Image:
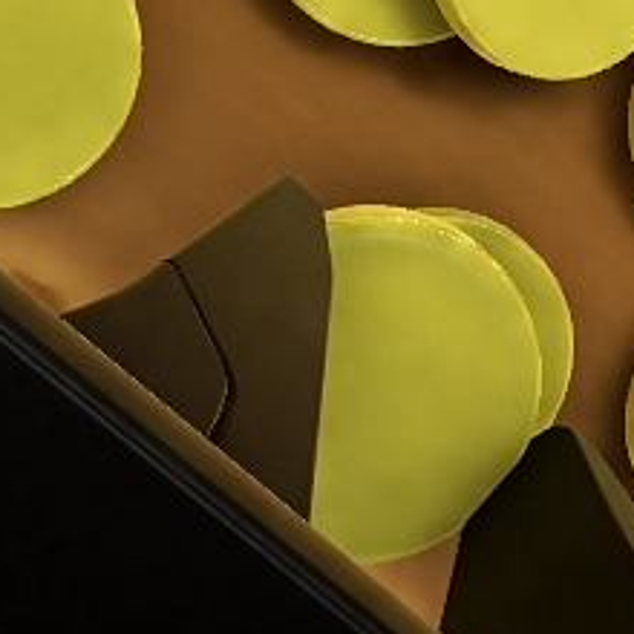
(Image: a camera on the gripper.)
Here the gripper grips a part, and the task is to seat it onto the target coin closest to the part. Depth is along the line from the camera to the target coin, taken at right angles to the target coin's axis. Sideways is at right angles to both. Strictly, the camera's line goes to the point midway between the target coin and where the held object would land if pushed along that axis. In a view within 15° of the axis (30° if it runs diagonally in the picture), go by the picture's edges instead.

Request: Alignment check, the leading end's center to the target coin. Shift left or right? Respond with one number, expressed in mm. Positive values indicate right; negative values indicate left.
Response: 6.4
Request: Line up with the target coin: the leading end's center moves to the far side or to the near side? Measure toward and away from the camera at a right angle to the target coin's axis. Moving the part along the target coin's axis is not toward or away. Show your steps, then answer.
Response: Leading end at (362, 374), target coin at (436, 359)
Gap along the axis ≈ 16.5 mm
Pushed straight on, it lands at (331, 306)
Its miss has a component of 99.6 px to the near side
Scale that way ≈ 9.87 px/mm
Offset = 99.6 / 9.87 = 10.1 mm
=> Far side
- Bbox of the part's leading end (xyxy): [188, 203, 529, 542]
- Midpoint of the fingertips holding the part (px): (382, 348)
